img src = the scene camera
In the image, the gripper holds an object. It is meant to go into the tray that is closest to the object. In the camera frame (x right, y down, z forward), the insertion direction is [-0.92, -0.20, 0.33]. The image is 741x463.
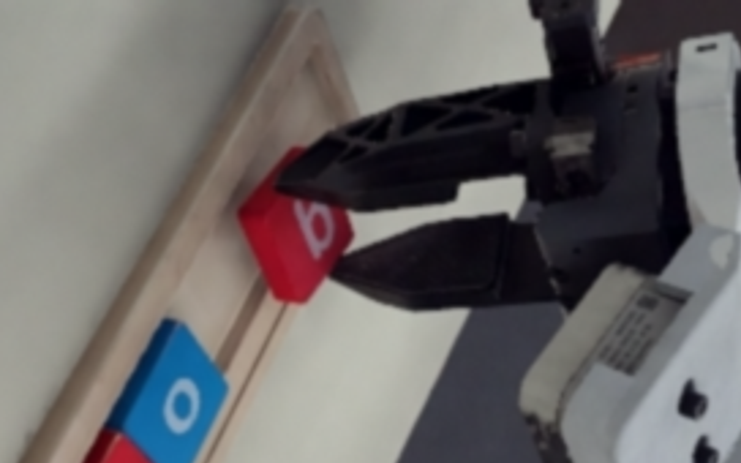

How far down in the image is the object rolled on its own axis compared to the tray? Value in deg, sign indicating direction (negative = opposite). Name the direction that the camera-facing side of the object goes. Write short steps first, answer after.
Across its leading end, its midline runs from (265, 176) to (304, 268)
Matched to the tray, that would run from (259, 184) to (309, 261)
So it's rolled about 11° up in the image
=> -11
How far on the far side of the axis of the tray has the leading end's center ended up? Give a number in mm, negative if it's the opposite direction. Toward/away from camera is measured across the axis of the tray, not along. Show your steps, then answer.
Leading end at (285, 224), tray at (269, 208)
Gap along the axis ≈ 4.4 mm
Pushed straight in, it lands at (272, 222)
Its miss has a component of 3.9 px away from the camera
Scale that way ≈ 1.87 px/mm
Offset = 3.9 / 1.87 = 2.1 mm
=> +2.1
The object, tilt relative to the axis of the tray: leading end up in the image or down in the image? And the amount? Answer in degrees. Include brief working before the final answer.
Leading end at (285, 224)
10 mm back along its center line: (314, 227)
If it were straight, that would be at (316, 228)
The difference has a component of 1.3 px up in the image
At about 3.64 px/mm, that's 1.3 / 3.64 = 0.4 mm
Its back end leans asin(0.4 / 10) = 2° that way, so its leading end points down in the image
=> Down, 2°
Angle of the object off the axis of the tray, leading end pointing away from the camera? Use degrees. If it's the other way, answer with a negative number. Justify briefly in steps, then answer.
If it were straight, the object would be seen about 60° from end-on
It's seen about 53° from end-on
Its back end leans 60 - 53 = 7° toward the camera, so its leading end points away from the camera
=> +7
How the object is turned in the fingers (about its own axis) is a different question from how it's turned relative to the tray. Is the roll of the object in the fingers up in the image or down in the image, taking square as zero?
Up
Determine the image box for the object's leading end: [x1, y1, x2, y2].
[233, 142, 330, 304]
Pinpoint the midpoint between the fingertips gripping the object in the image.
(302, 229)
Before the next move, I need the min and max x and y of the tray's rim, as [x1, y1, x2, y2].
[164, 37, 352, 386]
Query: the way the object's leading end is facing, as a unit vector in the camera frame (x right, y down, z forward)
[-0.88, -0.17, 0.44]
